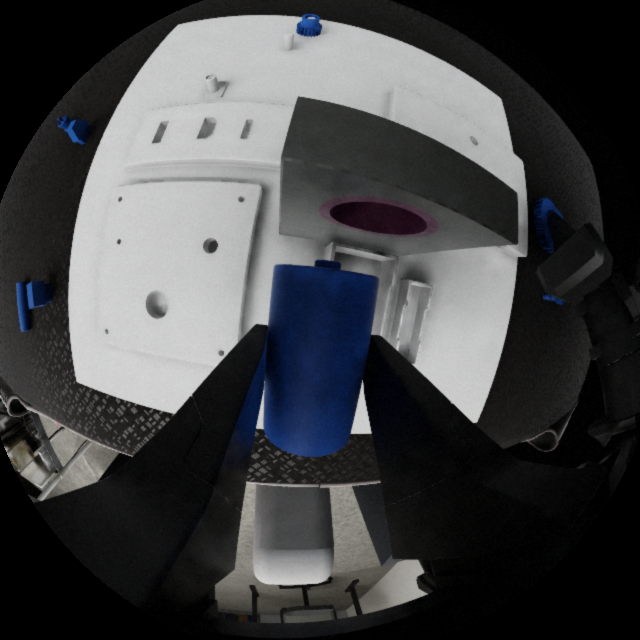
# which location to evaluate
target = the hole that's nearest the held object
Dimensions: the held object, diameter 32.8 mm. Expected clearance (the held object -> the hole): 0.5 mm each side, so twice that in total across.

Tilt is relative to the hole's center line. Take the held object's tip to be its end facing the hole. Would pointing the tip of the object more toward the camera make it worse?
Yes
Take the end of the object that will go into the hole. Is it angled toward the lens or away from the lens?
Toward the lens
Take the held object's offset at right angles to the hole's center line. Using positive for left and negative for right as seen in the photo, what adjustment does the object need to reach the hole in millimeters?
-14 mm
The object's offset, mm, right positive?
-14 mm
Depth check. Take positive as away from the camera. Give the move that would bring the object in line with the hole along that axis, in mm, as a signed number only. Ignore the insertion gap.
+7
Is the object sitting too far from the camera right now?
No
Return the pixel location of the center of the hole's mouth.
(378, 220)
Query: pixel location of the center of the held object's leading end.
(328, 261)
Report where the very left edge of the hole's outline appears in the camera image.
(329, 213)
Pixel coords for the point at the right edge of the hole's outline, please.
(425, 230)
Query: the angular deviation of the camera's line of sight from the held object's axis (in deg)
86°
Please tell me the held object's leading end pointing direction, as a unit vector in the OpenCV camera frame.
[0.12, -0.98, -0.18]
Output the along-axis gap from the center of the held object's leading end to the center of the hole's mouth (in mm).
18 mm
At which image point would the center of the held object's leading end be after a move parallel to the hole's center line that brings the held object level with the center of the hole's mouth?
(336, 208)
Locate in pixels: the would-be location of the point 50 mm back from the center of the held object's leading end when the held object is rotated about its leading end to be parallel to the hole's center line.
(305, 406)
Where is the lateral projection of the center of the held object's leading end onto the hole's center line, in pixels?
(371, 270)
